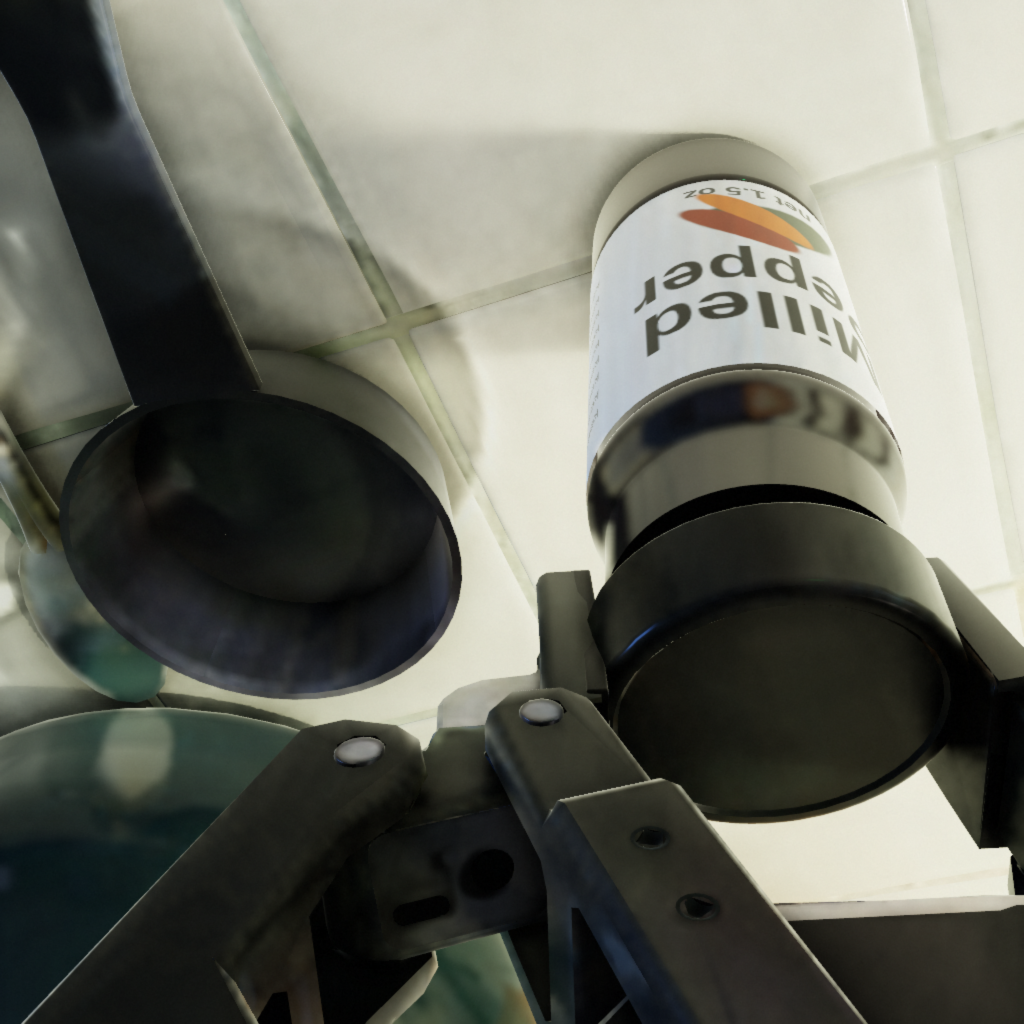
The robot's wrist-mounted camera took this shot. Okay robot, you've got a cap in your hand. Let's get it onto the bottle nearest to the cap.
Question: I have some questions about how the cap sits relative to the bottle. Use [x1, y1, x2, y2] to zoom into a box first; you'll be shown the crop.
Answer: [414, 310, 1024, 920]
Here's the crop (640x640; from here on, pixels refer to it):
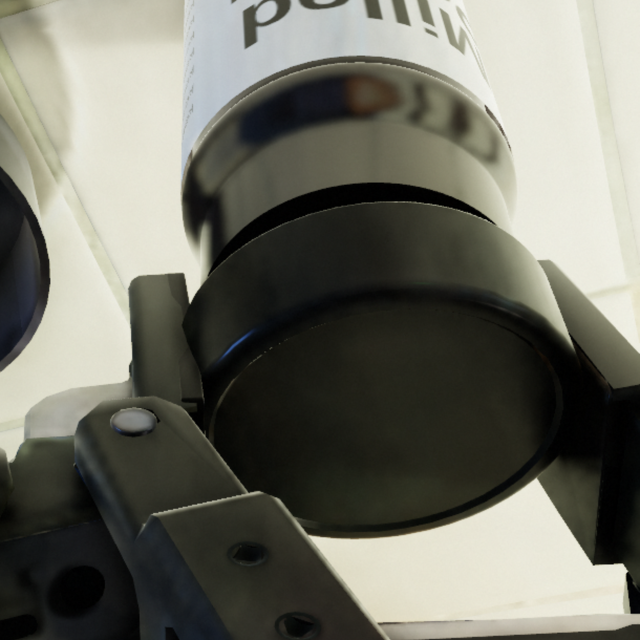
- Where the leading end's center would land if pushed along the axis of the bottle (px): [359, 314]
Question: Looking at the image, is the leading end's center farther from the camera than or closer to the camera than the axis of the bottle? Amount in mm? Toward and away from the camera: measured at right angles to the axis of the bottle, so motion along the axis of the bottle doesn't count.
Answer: Farther, 0.4 mm
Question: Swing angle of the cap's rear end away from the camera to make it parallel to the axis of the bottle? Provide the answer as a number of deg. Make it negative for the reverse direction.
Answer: -4
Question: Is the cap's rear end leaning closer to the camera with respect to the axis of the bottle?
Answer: No
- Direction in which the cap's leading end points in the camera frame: [-0.01, -0.67, 0.75]
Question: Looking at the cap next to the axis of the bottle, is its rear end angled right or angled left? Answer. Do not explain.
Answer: Right
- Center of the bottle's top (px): [362, 311]
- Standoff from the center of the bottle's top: 4.3 mm
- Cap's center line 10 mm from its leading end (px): [377, 403]
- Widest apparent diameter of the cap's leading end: 377 px
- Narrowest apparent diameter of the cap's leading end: 248 px
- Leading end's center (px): [363, 338]
